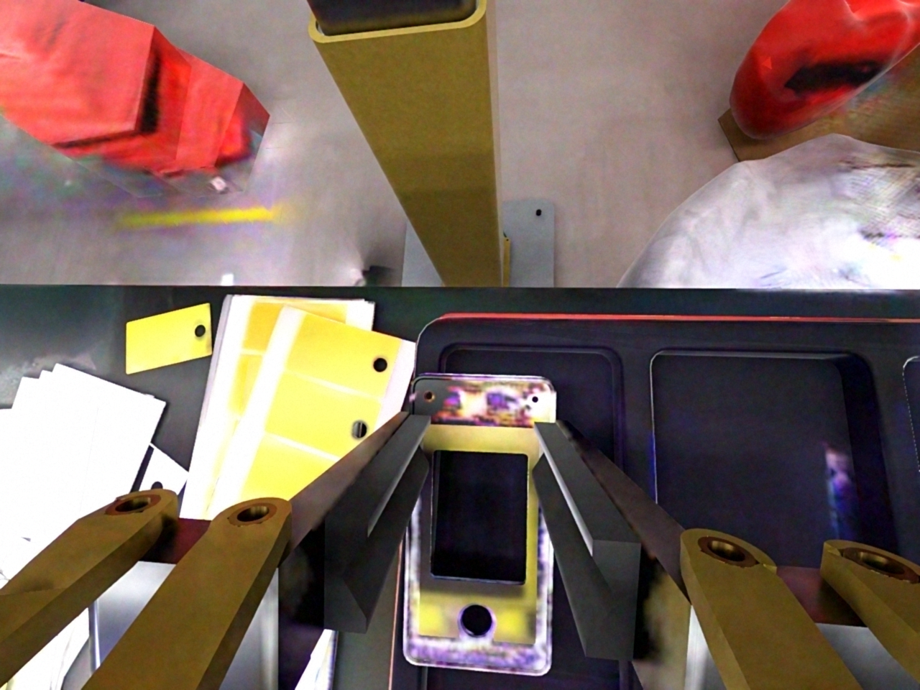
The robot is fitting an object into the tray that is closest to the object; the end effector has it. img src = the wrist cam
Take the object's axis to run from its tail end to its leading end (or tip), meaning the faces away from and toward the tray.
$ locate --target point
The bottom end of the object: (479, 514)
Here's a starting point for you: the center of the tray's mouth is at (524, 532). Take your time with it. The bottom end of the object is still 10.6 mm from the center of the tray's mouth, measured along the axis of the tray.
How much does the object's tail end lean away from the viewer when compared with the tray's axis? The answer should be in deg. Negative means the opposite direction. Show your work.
Leading end at (479, 514)
10 mm back along its center line: (478, 527)
If it were straight, that would be at (476, 522)
The difference has a component of 4.8 px away from the viewer
At about 3.09 px/mm, that's 4.8 / 3.09 = 1.6 mm
Its tail end leans asin(1.6 / 10) = 9° that way, so its leading end points toward the viewer
So: 9

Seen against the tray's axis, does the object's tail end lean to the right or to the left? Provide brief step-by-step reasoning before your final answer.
Leading end at (479, 514)
10 mm back along its center line: (478, 527)
If it were straight, that would be at (476, 522)
The difference has a component of 2.3 px to the right
At about 2.9 px/mm, that's 2.3 / 2.9 = 0.8 mm
Its tail end leans asin(0.8 / 10) = 5° that way, so its leading end points to the left
So: right

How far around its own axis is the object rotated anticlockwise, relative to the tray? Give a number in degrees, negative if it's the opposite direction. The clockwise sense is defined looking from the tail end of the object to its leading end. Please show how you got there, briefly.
Across its leading end, its midline runs from (409, 510) to (550, 518)
Matched to the tray, that would run from (409, 509) to (550, 519)
So it's rolled about 1° anticlockwise
So: 1

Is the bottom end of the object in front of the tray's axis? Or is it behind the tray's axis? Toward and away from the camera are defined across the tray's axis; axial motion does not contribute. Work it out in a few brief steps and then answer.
Leading end at (479, 514), tray at (524, 532)
Gap along the axis ≈ 10.6 mm
Pushed straight in, it lands at (481, 506)
Its miss has a component of 19.8 px toward the viewer
Scale that way ≈ 2.67 px/mm
Offset = 19.8 / 2.67 = 7.4 mm
So: in front
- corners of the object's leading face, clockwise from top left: (413, 372), (553, 376), (548, 662), (406, 649)
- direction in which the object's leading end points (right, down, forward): [0.07, 0.02, 1.00]
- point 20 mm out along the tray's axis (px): (526, 553)
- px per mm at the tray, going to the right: 2.6
